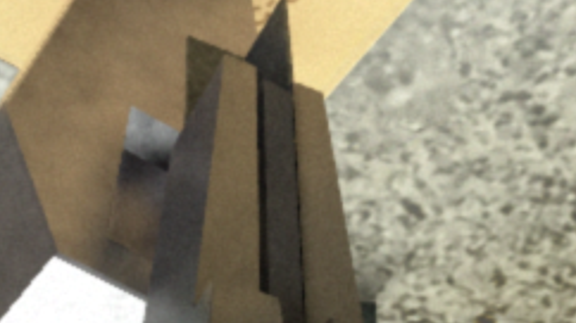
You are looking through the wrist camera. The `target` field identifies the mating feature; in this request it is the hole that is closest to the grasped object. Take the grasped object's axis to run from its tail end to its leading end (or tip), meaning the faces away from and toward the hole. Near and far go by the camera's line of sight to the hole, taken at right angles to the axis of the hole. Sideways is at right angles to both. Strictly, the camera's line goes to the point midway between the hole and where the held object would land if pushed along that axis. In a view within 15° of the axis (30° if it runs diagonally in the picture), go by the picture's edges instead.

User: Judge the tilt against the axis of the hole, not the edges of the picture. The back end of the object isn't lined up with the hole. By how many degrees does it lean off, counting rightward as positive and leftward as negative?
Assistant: -8.2°
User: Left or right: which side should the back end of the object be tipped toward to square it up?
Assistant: Right
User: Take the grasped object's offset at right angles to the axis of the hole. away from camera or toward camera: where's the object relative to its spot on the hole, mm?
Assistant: away from camera, 7 mm
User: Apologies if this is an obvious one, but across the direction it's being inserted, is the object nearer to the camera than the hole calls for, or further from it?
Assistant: further
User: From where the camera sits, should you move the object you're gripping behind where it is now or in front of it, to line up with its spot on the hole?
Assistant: In front
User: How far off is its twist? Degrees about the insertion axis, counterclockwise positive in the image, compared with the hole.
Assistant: +2.5
